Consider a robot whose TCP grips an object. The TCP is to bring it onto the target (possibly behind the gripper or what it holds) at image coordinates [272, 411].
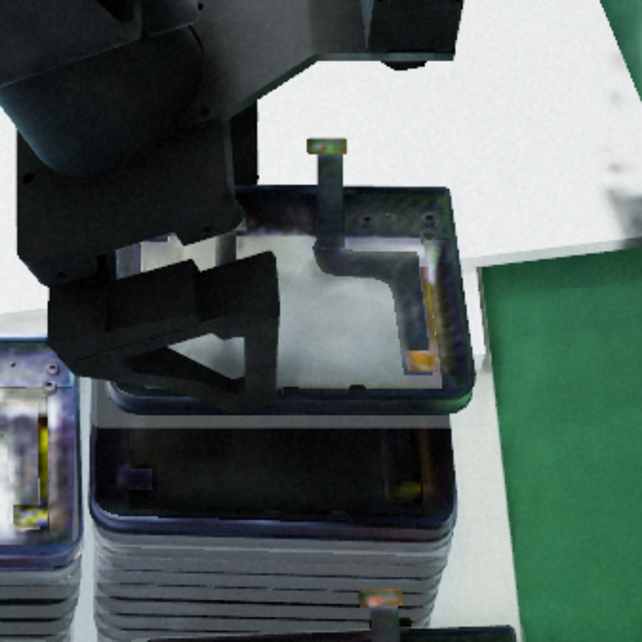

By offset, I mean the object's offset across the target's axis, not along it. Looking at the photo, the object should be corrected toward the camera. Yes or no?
Yes

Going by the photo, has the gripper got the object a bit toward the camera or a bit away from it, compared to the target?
A bit away from the camera, 33.6 mm.

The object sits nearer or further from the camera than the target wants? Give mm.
Further, 33.6 mm.

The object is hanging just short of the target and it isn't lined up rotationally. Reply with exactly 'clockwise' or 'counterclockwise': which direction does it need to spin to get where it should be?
clockwise
